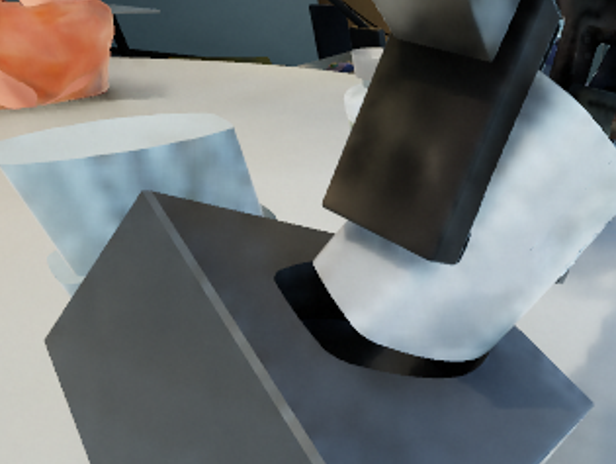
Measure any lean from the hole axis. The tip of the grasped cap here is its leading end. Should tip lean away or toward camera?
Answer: toward
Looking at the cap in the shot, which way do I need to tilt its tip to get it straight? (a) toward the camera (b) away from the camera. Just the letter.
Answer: a
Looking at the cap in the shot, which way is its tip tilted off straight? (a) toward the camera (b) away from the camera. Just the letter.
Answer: b
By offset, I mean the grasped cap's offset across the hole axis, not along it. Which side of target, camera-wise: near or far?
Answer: Far.
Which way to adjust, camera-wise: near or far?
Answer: Near.
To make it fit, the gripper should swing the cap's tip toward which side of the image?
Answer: Right
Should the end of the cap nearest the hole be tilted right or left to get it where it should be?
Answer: right
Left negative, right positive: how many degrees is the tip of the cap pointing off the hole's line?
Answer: -4°
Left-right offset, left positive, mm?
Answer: -1 mm
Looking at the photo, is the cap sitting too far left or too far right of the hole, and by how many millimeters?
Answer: Too far right, 1 mm
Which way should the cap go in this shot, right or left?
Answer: It should go left.
